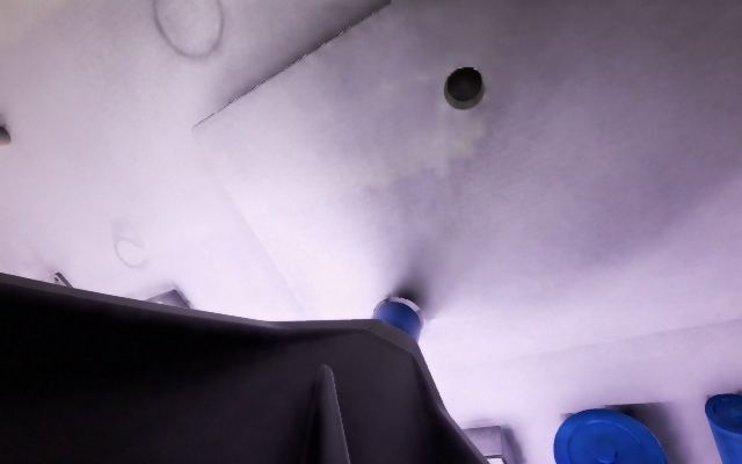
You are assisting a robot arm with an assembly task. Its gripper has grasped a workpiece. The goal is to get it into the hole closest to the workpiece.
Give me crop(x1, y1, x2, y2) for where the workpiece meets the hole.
crop(350, 250, 470, 370)
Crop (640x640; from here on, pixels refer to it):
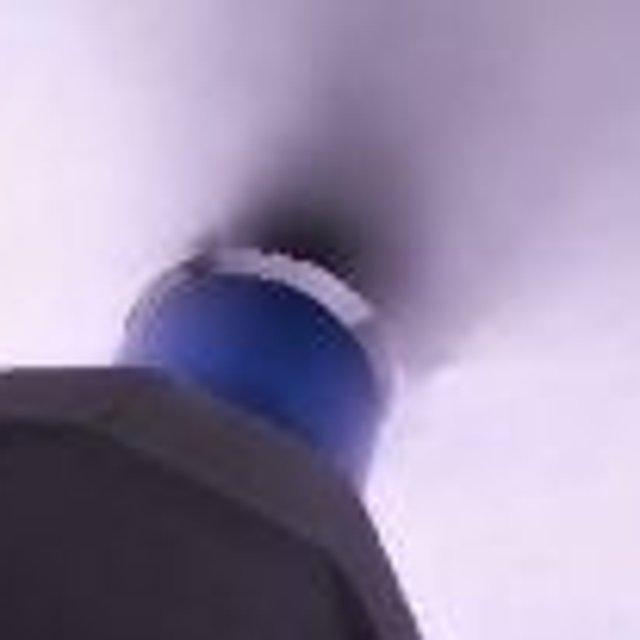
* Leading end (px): (245, 399)
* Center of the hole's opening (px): (257, 365)
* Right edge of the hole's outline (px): (392, 401)
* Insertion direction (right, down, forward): [0.22, -0.45, 0.87]
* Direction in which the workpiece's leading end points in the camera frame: [0.24, -0.18, 0.95]
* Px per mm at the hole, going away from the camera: 12.4
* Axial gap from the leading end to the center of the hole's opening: 0.005 m
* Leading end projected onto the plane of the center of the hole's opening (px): (259, 340)
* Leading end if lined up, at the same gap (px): (243, 424)

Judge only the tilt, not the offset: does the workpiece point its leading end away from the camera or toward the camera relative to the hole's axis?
Away

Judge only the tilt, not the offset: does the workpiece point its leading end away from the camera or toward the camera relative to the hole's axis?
Away

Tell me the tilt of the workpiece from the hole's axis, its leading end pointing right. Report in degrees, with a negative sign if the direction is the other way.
+4

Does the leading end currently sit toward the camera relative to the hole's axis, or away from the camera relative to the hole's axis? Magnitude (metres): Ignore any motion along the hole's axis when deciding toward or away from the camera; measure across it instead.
Toward, 0.002 m
